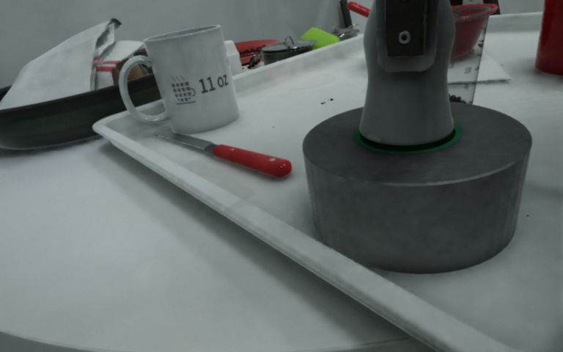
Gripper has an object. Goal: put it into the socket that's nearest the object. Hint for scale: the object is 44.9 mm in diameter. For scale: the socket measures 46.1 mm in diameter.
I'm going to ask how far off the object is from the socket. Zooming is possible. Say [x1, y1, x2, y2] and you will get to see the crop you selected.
[310, 40, 510, 240]
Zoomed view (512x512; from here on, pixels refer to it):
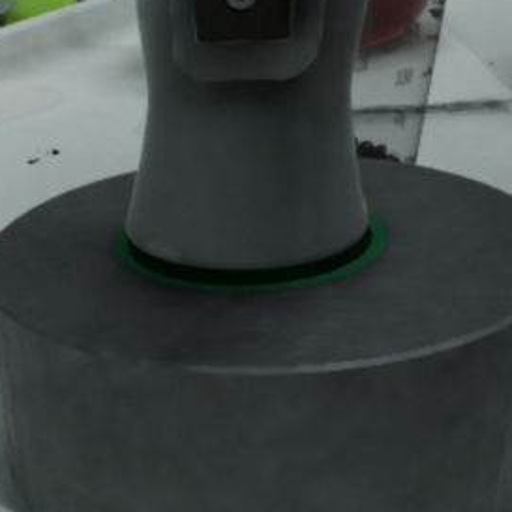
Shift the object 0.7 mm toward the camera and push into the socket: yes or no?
No. That move goes the wrong way. Shift the object 0.7 mm away from the camera. Then guide it straight in.
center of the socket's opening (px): [244, 236]
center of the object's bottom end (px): [241, 223]
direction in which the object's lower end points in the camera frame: [0.14, 0.87, 0.47]
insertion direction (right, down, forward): [0.16, 0.88, 0.46]
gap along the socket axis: 2.9 mm
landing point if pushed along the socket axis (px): [241, 237]
